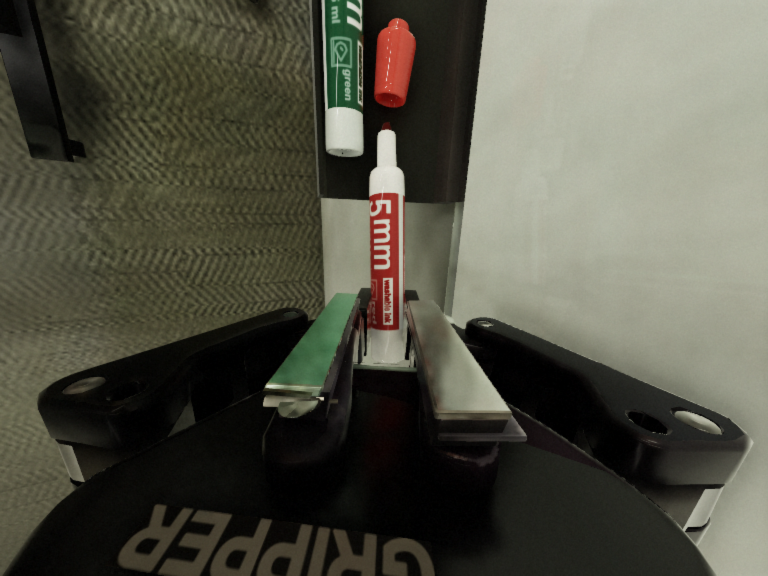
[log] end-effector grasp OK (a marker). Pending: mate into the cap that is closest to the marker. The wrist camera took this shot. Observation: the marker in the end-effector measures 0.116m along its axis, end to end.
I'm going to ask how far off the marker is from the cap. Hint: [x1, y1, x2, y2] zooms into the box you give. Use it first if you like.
[320, 50, 460, 190]
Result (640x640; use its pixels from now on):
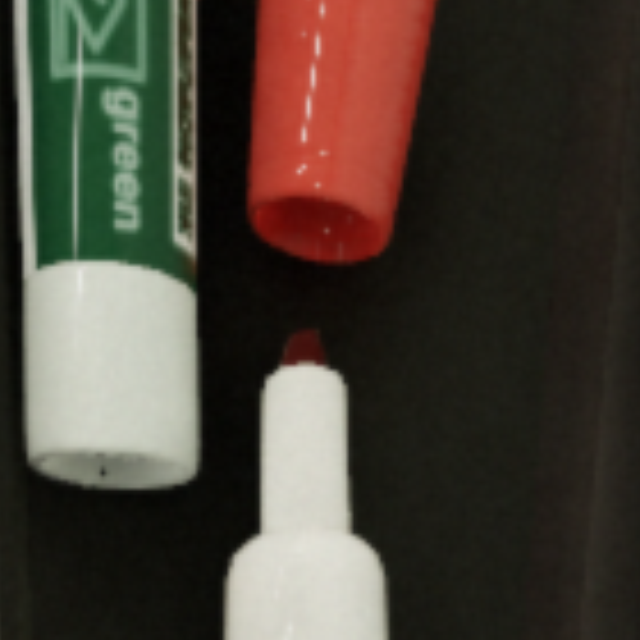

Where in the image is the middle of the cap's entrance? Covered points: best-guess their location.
[318, 230]

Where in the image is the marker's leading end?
[303, 334]

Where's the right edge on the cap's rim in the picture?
[380, 241]

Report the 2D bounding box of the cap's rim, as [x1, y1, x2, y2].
[256, 197, 381, 260]

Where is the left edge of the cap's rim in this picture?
[255, 219]

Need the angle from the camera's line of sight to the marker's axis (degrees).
61.7°

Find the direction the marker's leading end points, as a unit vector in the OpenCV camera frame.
[-0.01, -1.00, -0.09]

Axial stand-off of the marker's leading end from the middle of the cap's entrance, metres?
0.012 m

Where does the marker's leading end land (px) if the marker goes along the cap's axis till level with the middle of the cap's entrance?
[319, 207]

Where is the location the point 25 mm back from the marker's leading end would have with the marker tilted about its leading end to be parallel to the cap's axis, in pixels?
[272, 587]

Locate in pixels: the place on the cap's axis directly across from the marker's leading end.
[303, 351]

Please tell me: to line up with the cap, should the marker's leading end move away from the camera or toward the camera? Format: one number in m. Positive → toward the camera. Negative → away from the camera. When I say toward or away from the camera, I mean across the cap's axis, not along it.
-0.005

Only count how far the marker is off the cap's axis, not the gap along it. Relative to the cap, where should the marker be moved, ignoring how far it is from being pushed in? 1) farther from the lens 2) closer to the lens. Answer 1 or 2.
1

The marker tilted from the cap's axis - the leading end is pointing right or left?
left

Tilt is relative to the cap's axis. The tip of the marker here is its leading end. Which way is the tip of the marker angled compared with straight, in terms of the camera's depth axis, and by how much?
Away from the camera, 9.7°

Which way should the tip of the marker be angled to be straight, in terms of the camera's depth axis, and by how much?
Toward the camera, 9.7°
